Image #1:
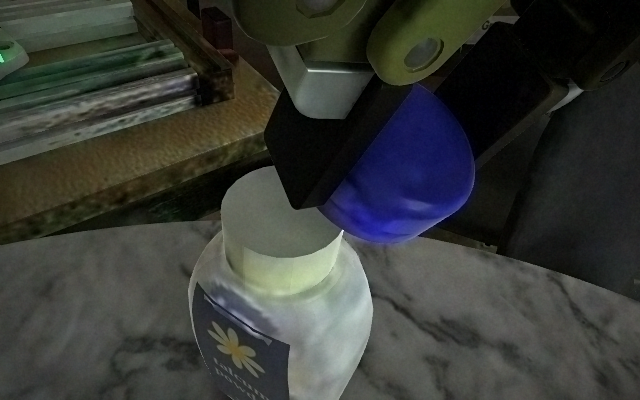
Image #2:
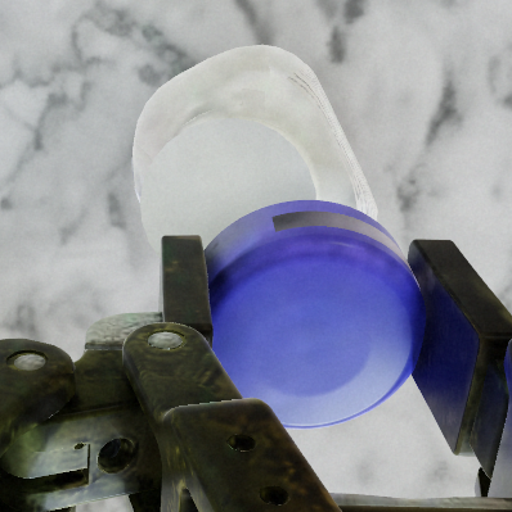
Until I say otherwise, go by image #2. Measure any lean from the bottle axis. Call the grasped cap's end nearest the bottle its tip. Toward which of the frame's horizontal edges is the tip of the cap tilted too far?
Toward the top edge
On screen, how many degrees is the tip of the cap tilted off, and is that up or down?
19°, up
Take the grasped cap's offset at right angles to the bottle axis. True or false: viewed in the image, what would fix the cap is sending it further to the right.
False
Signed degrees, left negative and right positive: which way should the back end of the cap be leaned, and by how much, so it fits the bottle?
-11°
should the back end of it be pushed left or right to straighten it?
left
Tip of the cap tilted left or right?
Left
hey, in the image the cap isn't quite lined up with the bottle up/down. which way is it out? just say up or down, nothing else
down
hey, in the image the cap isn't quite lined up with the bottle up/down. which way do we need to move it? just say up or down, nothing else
up
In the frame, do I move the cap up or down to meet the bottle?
up
